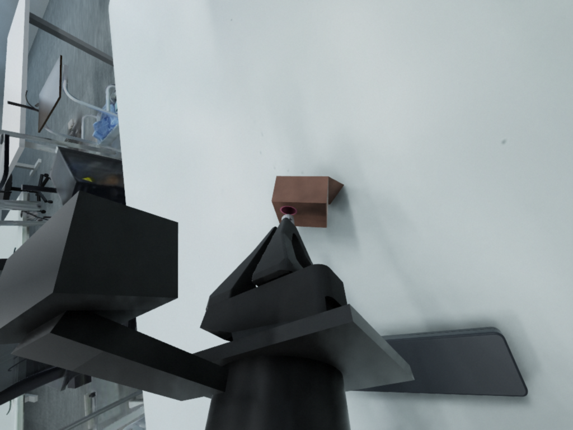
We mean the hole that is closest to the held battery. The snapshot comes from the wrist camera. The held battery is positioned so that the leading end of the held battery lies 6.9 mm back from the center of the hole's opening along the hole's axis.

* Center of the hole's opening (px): (288, 210)
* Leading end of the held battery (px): (287, 217)
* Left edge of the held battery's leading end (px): (281, 217)
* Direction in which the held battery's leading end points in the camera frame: [-0.07, -0.73, 0.68]
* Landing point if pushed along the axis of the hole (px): (288, 210)
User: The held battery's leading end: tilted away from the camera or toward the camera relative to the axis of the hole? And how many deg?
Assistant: Away, 13.9°
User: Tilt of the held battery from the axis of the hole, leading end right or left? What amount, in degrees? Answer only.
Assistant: Left, 10.4°
